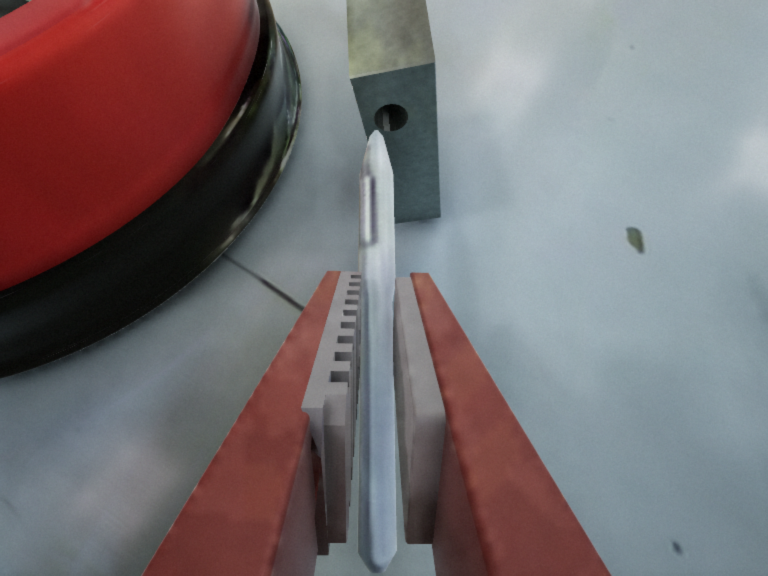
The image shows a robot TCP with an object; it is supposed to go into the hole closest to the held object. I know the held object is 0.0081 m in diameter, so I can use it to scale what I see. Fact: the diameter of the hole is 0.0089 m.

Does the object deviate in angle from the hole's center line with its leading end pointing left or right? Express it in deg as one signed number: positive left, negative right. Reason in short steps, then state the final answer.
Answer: Leading end at [376, 131]
50 mm back along its center line: [376, 317]
If it were straight, that would be at [389, 316]
The difference has a component of 13.0 px left
At about 4.8 px/mm, that's 13.0 / 4.8 = 2.7 mm
Its rear end leans asin(2.7 / 50) = 3° that way, so its leading end points right
Answer: -3
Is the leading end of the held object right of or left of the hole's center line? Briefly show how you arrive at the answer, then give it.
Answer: Leading end at [376, 131], hole at [391, 118]
Gap along the axis ≈ 4.1 mm
Pushed straight in, it lands at [375, 119]
Its miss has a component of 15.5 px left
Scale that way ≈ 3.82 px/mm
Offset = 15.5 / 3.82 = 4.1 mm
Answer: left
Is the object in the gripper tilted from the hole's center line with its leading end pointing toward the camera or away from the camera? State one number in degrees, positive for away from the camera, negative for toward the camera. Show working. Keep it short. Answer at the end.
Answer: If it were straight, the object would be seen about 45° from end-on
It's seen about 46° from end-on
Its rear end leans 46 - 45 = 1° away from the camera, so its leading end points toward the camera
Answer: -1
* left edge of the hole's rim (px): [373, 119]
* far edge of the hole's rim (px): [391, 131]
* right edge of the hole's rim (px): [408, 116]
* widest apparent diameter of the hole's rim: 34 px
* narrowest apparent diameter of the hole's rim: 27 px
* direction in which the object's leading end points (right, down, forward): [-0.01, -0.93, 0.37]
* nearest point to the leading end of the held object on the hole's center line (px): [392, 130]
